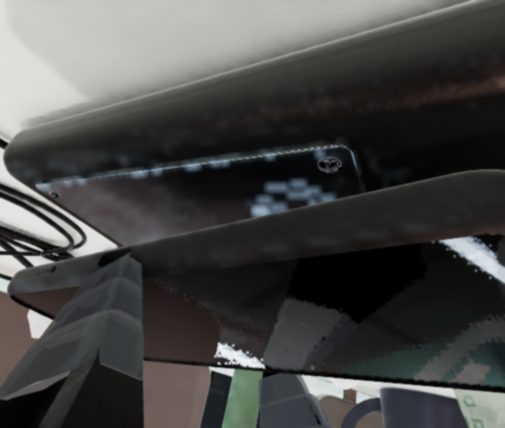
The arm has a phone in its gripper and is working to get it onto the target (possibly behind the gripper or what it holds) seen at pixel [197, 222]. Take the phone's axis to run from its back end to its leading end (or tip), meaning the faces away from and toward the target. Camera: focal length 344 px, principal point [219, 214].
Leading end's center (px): [225, 301]
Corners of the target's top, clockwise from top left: [31, 185], [353, 142], [386, 264], [135, 254]
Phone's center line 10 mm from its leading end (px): [218, 330]
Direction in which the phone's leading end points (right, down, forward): [0.23, -0.79, 0.57]
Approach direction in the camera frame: [0.24, -0.86, 0.45]
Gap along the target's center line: 25.7 mm
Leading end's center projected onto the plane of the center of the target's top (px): [241, 233]
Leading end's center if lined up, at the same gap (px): [177, 288]
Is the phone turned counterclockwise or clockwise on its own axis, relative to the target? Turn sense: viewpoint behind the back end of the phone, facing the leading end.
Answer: Counterclockwise
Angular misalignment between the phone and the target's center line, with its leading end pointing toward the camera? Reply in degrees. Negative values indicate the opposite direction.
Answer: -8
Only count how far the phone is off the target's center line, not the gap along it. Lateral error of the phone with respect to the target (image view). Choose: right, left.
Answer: Right
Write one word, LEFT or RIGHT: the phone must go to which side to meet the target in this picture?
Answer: LEFT
